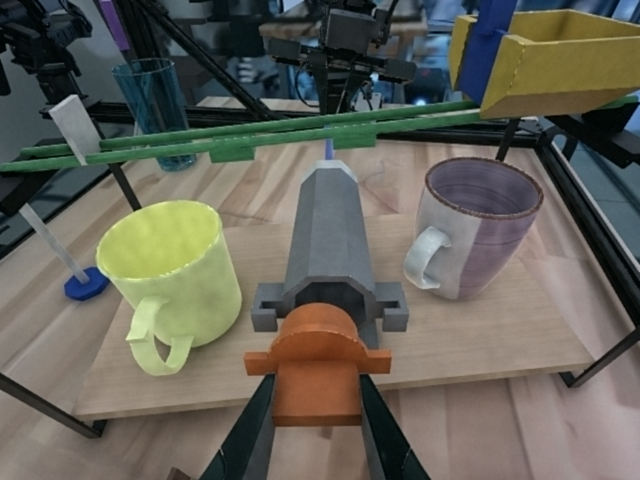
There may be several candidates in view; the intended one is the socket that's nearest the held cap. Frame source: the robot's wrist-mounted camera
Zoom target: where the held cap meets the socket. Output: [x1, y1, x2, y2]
[190, 250, 420, 480]
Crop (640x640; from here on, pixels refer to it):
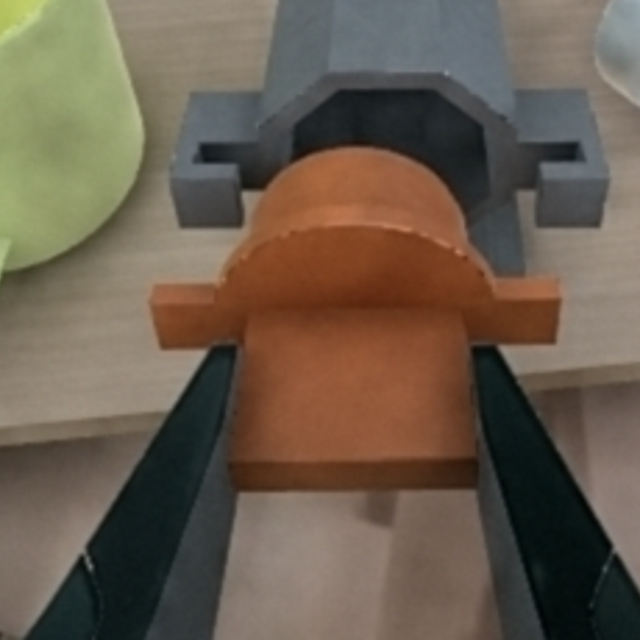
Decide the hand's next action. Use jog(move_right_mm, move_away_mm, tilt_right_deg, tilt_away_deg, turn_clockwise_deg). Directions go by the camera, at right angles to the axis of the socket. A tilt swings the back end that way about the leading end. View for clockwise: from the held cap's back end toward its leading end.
jog(5.5, -3.0, -1, 4, 0)
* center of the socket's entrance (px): (387, 167)
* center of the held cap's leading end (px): (357, 220)
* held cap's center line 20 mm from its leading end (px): (356, 314)
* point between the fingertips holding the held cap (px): (355, 368)
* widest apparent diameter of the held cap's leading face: 201 px
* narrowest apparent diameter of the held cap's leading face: 142 px
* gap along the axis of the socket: 10.1 mm
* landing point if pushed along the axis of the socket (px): (358, 177)
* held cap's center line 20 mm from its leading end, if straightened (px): (353, 319)
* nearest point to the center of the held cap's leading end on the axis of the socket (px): (387, 210)
